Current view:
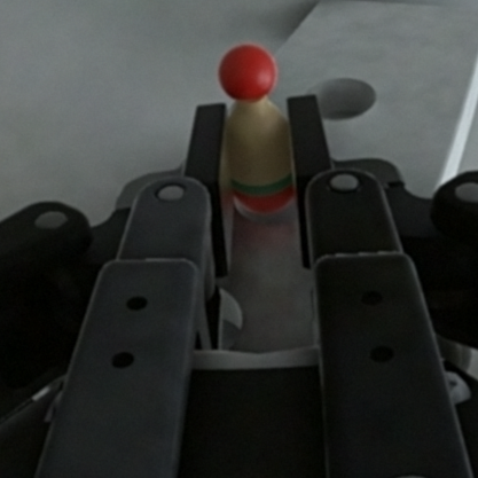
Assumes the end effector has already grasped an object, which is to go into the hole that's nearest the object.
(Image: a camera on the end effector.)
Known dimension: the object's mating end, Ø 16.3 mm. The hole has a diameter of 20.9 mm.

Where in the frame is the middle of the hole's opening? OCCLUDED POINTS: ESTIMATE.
[278, 192]

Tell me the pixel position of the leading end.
[266, 196]

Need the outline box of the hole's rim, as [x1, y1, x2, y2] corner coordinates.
[234, 163, 323, 224]

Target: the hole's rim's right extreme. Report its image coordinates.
[323, 184]

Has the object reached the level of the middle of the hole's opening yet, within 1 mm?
Yes

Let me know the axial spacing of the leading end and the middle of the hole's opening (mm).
0.8

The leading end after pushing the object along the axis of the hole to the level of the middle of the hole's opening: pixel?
[267, 199]

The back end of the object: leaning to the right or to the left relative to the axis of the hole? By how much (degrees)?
0 deg

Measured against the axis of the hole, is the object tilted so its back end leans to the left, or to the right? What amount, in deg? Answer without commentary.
0 deg

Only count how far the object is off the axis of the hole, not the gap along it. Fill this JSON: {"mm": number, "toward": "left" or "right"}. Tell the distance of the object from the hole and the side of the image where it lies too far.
{"mm": 2.9, "toward": "left"}

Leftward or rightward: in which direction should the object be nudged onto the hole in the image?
Rightward

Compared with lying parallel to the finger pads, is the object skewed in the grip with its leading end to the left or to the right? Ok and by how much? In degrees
2 deg right

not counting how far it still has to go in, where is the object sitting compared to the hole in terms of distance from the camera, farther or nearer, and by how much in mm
nearer, 1.6 mm
